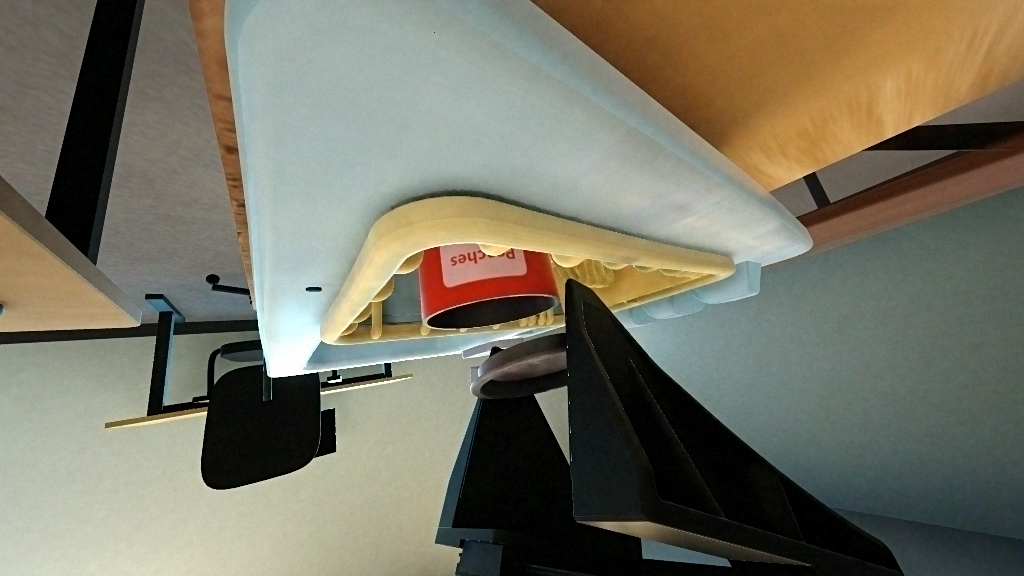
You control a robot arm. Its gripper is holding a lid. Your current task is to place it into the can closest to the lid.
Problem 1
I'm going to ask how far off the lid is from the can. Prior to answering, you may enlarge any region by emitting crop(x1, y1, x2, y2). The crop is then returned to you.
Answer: crop(330, 160, 700, 530)
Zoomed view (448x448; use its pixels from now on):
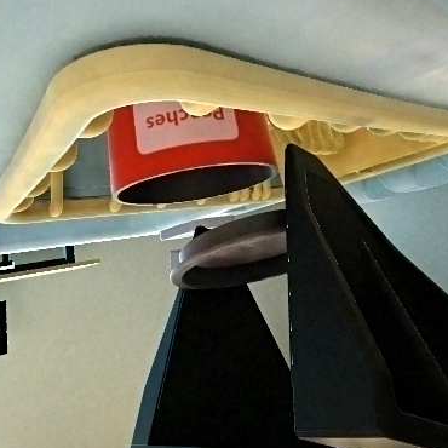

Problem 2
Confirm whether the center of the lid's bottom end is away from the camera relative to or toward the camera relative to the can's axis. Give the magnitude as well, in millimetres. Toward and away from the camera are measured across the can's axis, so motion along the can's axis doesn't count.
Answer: Can't tell exactly from this view: somewhere between 0.0 mm and 10.0 mm away. I'd look again from closer, or from another side.

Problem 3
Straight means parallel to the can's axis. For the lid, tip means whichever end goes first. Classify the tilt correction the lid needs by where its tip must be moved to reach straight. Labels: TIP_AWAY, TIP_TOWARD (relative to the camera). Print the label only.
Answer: TIP_TOWARD

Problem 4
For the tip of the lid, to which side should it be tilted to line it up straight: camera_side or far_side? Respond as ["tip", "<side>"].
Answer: ["tip", "camera_side"]

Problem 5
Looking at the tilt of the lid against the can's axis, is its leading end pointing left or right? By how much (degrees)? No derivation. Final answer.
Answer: Left, 3°

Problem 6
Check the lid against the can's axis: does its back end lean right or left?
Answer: Right

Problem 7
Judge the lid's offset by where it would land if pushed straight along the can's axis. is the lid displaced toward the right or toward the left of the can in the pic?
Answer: toward the right

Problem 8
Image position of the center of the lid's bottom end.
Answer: (256, 240)

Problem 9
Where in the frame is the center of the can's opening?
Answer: (197, 186)

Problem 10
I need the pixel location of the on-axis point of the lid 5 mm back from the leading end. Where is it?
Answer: (260, 253)

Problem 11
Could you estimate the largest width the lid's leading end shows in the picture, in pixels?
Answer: 158 px

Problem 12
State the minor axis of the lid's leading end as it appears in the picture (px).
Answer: 44 px

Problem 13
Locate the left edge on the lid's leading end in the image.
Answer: (180, 258)

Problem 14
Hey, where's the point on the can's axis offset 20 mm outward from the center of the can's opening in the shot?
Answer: (206, 239)

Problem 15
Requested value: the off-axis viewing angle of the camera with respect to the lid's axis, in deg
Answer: 75°

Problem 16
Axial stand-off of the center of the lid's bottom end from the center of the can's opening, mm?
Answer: 23.6 mm

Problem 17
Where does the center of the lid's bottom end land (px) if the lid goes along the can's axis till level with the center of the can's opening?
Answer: (244, 179)
